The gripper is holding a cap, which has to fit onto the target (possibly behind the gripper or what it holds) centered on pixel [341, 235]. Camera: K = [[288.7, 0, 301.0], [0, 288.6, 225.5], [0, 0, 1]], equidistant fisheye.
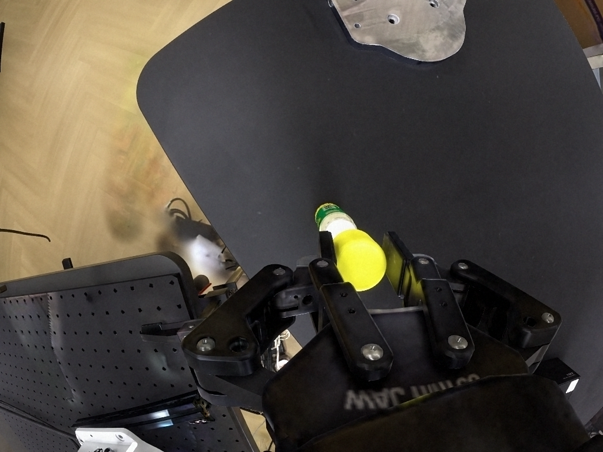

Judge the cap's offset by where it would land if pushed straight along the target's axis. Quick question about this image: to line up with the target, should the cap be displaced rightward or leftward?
It should be displaced leftward.
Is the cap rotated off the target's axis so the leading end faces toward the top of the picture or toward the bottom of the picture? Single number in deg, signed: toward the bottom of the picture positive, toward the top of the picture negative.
-0.7
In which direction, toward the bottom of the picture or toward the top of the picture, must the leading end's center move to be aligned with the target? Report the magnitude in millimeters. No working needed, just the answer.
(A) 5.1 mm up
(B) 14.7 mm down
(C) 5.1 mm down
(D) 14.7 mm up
A
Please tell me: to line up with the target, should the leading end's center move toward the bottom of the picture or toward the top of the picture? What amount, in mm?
5.1 mm up
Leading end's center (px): (352, 252)
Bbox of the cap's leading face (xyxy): [328, 229, 375, 275]
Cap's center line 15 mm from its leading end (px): (356, 259)
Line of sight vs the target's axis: 13.5°
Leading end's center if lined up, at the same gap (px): (347, 244)
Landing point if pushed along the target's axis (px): (345, 242)
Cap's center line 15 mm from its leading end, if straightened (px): (356, 258)
